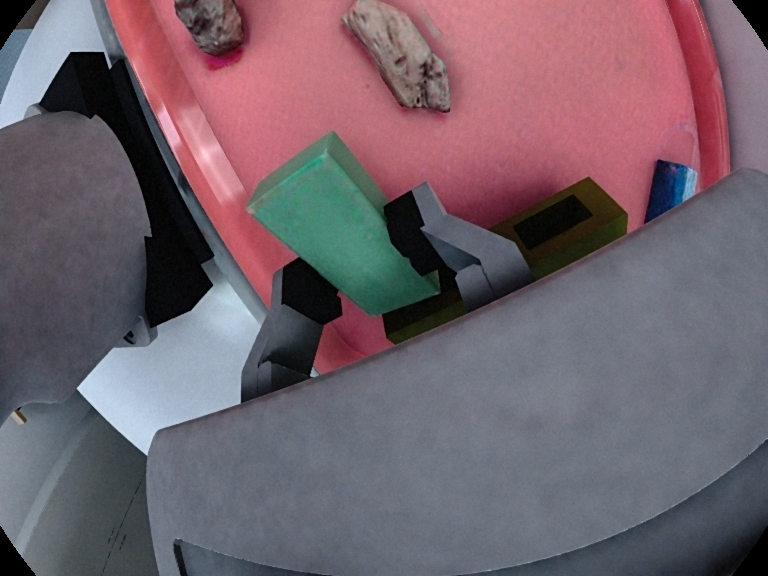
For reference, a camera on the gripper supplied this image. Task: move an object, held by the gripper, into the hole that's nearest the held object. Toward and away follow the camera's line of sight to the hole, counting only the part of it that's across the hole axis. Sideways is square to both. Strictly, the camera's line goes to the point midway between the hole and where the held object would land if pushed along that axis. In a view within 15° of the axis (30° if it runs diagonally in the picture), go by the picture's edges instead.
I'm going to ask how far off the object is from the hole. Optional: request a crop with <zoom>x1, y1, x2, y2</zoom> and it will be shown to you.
<zoom>240, 60, 560, 380</zoom>
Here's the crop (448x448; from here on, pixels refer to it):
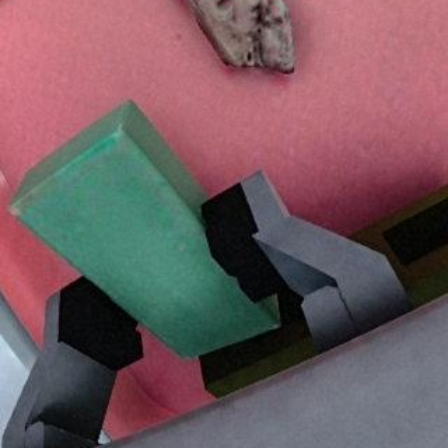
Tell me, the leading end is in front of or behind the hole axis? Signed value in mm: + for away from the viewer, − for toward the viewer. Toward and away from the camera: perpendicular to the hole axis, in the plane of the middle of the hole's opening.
-0.7
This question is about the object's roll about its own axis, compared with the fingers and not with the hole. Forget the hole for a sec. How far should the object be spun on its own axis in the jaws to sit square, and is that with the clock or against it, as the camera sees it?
7 degrees against the clock
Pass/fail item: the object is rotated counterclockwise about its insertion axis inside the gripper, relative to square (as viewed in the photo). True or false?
False
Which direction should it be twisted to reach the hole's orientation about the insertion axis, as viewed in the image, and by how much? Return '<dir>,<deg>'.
counterclockwise,9
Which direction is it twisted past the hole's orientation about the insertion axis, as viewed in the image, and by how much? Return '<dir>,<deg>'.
clockwise,9
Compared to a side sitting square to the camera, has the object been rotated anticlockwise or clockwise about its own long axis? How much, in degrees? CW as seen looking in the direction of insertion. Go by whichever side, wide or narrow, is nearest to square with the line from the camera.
clockwise, 31°
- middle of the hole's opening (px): (273, 310)
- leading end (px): (229, 325)
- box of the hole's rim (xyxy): [223, 268, 330, 352]
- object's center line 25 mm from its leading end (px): (176, 269)
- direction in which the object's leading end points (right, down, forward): [0.52, 0.52, 0.67]
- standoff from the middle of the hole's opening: 7.5 mm
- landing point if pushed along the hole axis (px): (242, 338)
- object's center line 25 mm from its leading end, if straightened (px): (177, 269)
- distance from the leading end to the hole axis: 11.7 mm
